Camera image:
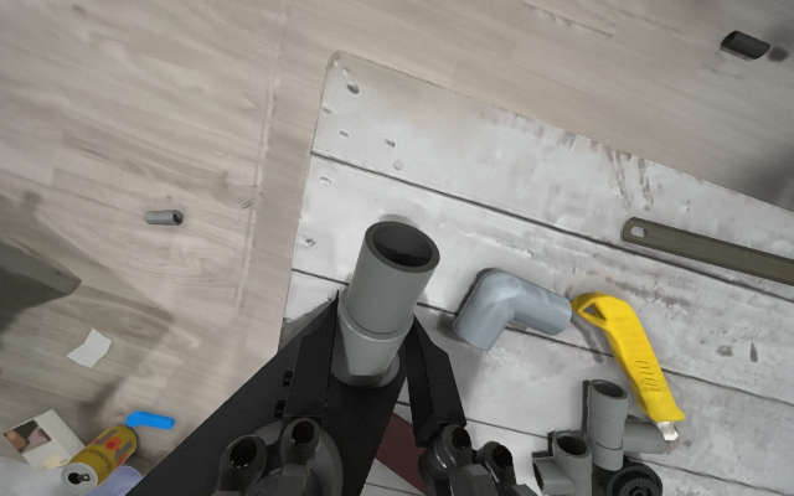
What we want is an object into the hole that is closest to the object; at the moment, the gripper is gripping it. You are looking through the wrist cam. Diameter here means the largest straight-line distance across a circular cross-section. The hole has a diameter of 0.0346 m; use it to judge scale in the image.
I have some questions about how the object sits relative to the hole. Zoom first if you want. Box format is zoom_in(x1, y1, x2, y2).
zoom_in(220, 130, 490, 400)
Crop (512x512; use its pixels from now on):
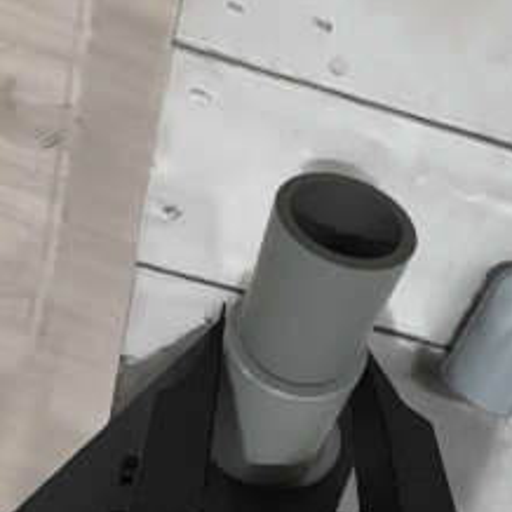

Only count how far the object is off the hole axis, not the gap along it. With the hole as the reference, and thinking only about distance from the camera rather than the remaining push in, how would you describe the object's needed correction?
Further from the camera

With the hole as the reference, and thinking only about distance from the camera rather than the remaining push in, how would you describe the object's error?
Closer to the camera than the target

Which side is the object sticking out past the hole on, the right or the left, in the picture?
left

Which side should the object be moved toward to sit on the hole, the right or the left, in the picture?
right

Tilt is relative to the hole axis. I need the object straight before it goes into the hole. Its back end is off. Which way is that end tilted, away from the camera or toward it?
Toward the camera.

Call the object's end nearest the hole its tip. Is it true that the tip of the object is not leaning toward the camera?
Yes

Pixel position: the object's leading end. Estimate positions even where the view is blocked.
(262, 422)

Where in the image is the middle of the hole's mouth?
(273, 424)

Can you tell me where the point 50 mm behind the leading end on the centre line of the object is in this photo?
(309, 308)

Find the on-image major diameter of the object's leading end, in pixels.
121 px

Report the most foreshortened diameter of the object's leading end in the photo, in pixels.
113 px

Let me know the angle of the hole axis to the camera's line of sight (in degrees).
42.7°

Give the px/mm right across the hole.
3.4

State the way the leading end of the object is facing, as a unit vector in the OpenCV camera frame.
[-0.30, 0.74, 0.60]

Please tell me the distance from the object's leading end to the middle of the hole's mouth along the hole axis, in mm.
5.4 mm

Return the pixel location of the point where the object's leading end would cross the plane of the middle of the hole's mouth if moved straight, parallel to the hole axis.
(258, 435)

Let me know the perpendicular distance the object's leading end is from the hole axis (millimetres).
6.4 mm
